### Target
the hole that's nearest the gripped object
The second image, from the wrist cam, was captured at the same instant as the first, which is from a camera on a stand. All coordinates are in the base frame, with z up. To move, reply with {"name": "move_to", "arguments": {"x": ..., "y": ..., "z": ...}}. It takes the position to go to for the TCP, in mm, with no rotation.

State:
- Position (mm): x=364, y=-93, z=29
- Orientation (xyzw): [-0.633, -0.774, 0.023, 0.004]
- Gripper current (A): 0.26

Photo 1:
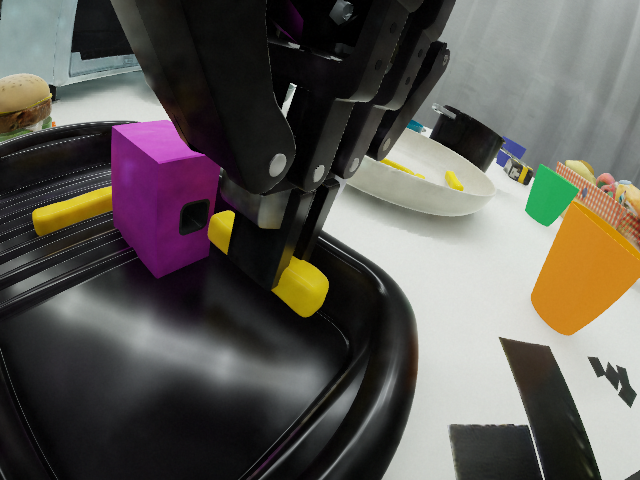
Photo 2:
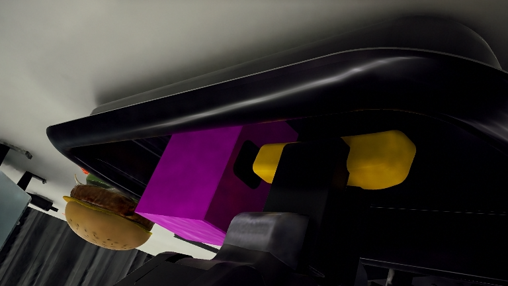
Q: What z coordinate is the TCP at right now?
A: 29
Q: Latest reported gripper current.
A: 0.26 A
